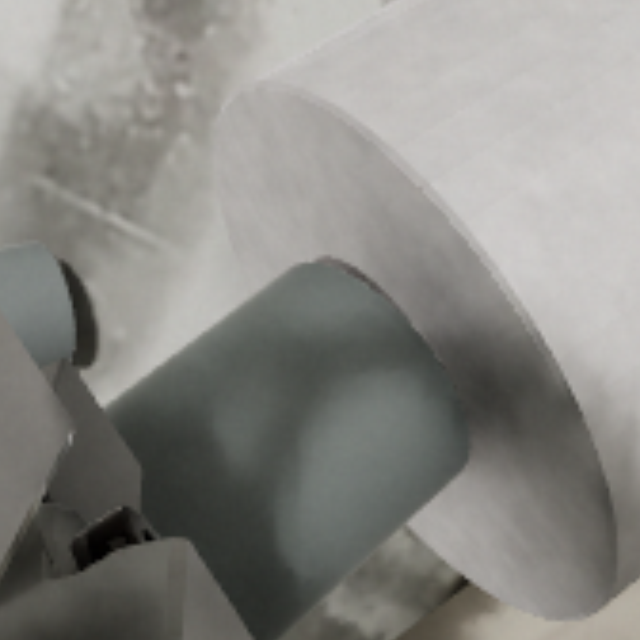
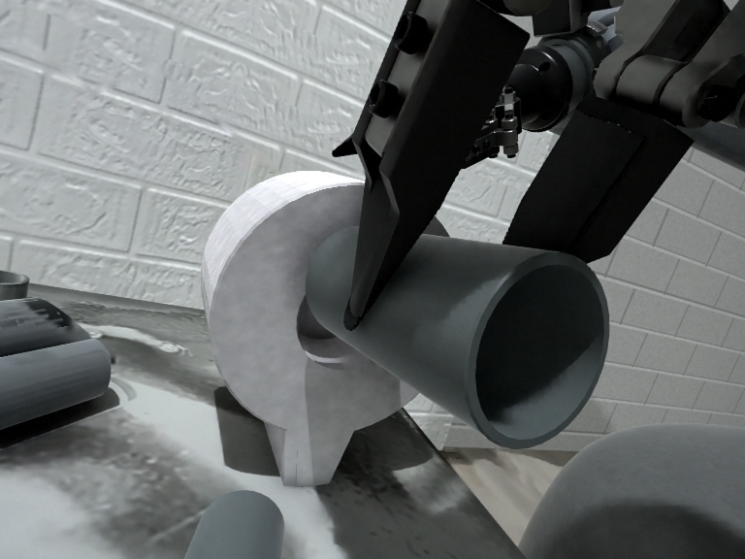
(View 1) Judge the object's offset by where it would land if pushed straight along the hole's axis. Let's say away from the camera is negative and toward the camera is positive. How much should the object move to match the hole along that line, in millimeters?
-14 mm
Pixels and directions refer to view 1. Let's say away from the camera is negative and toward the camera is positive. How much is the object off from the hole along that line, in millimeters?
+14 mm
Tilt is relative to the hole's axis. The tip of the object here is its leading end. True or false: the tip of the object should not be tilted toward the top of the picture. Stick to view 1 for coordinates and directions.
True
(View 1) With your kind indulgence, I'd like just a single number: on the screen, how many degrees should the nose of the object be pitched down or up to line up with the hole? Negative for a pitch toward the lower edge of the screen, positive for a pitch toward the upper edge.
-5°
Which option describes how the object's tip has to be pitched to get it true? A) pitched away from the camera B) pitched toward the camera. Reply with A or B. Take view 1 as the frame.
B
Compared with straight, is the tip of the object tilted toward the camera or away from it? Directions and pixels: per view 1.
The tip is tilted 6° away from the camera.
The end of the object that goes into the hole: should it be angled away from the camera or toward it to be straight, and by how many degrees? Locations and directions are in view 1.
Toward the camera, 6°
